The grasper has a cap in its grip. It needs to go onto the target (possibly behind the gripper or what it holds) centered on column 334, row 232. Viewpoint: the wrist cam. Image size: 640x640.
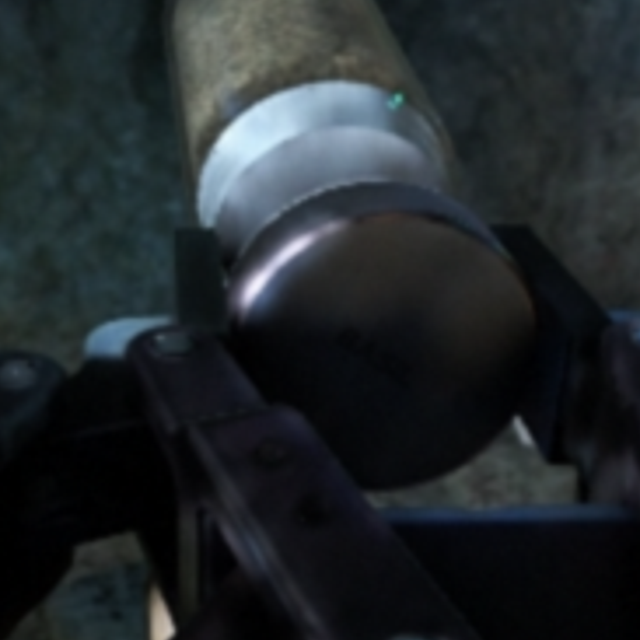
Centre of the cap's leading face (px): (365, 318)
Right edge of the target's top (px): (462, 192)
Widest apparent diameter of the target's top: 259 px
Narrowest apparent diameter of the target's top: 205 px
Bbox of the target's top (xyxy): [205, 120, 462, 329]
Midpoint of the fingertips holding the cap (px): (347, 277)
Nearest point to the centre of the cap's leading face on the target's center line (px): (348, 278)
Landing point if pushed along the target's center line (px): (350, 272)
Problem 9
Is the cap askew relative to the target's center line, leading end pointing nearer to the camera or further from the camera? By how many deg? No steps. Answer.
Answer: Further, 14.4°
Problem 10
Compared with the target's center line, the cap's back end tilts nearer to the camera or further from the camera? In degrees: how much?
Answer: Nearer, 14.4°
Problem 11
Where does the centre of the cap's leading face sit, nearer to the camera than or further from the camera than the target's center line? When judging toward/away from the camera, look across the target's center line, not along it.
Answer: Further
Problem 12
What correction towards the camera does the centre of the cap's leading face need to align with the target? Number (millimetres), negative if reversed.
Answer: 8.7
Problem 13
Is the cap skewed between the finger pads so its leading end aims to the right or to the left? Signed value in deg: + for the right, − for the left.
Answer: -2.8
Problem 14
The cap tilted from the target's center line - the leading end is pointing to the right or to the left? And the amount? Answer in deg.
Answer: Left, 5.1°
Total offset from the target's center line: 8.7 mm
